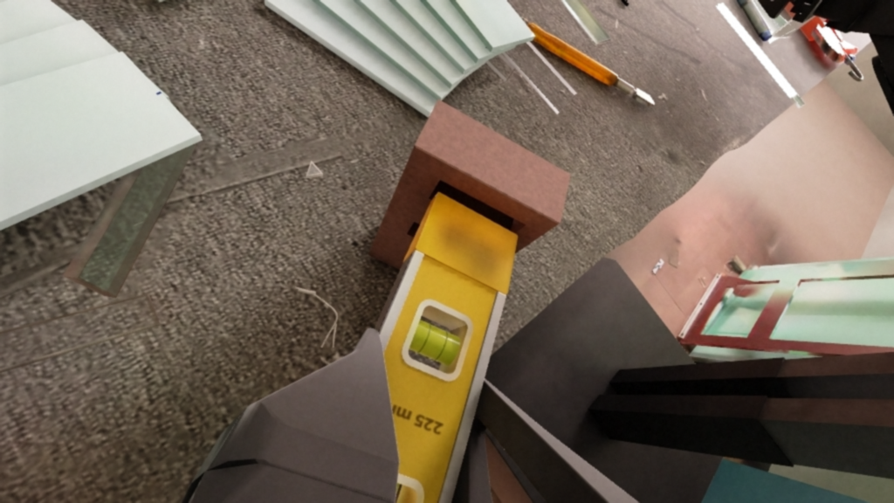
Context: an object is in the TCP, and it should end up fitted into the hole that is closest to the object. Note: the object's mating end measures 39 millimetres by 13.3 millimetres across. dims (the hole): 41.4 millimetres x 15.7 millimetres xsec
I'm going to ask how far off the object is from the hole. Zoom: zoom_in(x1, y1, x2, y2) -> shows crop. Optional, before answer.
zoom_in(240, 140, 590, 490)
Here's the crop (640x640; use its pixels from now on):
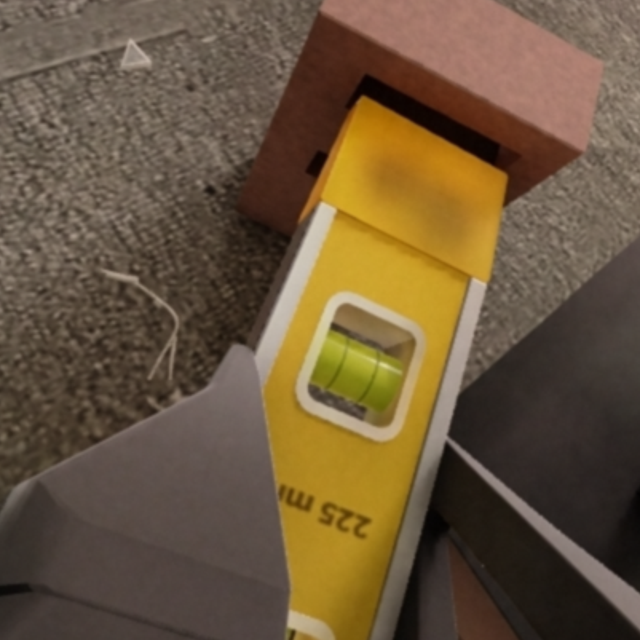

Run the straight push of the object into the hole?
No. Turn the object 2° anticlockwise, as seen from its back end. Move the object 3 mm away from the viewer. Then slide it straight in.

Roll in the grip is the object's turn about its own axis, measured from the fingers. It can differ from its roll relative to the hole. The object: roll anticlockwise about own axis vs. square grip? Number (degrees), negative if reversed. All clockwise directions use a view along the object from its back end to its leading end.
2

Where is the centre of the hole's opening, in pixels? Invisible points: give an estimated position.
(431, 131)

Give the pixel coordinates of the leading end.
(429, 142)

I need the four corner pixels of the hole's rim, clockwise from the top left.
(365, 73), (522, 155), (489, 181), (344, 107)

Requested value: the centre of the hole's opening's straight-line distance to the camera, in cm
15.6 cm

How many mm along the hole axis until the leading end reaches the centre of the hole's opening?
5 mm

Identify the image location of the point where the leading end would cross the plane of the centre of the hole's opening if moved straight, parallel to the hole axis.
(435, 125)

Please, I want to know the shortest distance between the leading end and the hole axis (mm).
3
